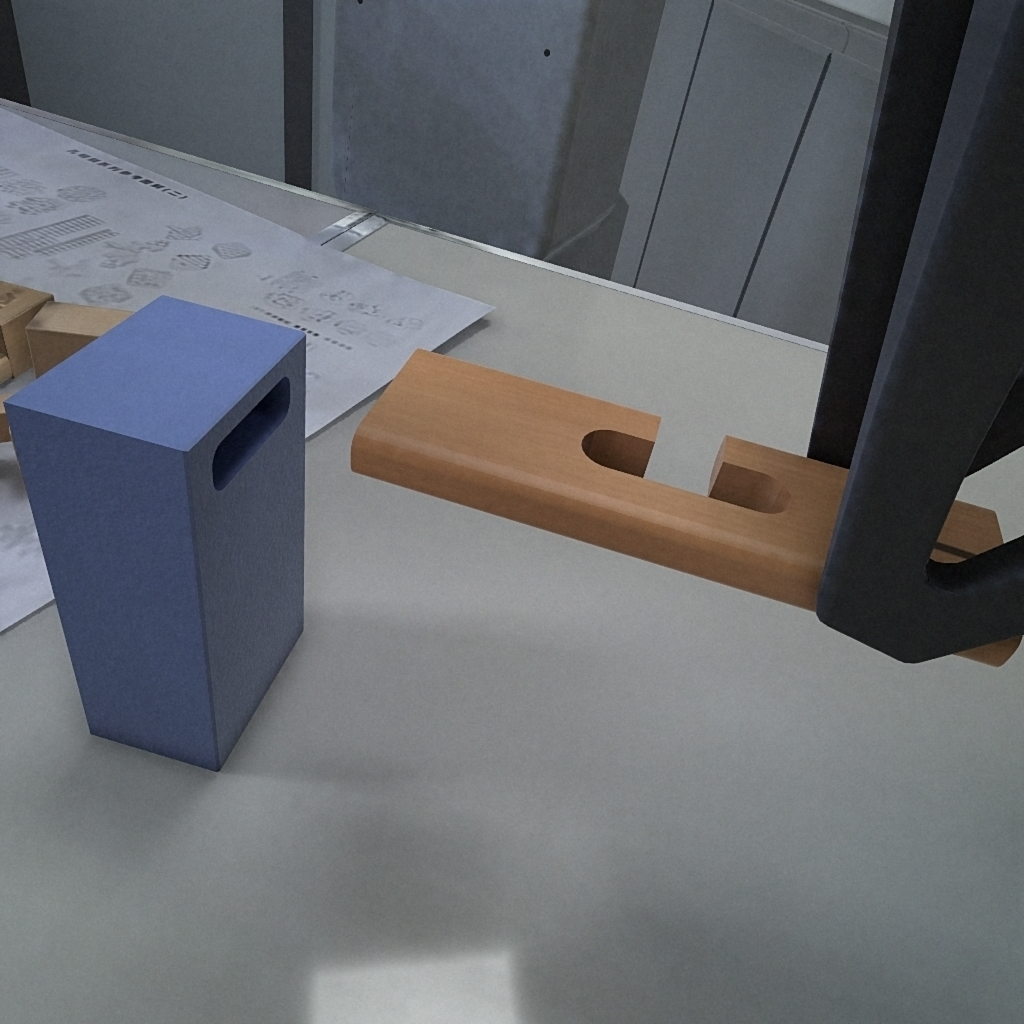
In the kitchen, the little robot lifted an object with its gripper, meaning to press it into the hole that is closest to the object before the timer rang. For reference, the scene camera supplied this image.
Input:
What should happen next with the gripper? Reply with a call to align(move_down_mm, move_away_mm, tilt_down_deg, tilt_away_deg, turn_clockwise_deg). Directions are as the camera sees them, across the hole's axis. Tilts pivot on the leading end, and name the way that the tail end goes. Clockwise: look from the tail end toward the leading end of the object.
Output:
align(9.4, 11.6, -2, 3, 5)
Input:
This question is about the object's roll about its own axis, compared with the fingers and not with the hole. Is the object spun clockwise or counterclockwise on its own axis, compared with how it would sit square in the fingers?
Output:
Counterclockwise
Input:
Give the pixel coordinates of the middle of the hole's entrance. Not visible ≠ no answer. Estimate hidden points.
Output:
(254, 430)
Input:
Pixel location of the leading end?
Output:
(388, 407)
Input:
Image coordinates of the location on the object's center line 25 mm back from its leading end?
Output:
(542, 452)
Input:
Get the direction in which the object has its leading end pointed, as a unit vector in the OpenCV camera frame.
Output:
[-0.95, -0.29, 0.11]
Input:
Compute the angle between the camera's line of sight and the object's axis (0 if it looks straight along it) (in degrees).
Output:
73
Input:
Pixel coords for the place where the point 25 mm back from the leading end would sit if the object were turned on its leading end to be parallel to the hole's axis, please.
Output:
(544, 448)
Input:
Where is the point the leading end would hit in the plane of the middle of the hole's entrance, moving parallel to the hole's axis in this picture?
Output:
(239, 367)
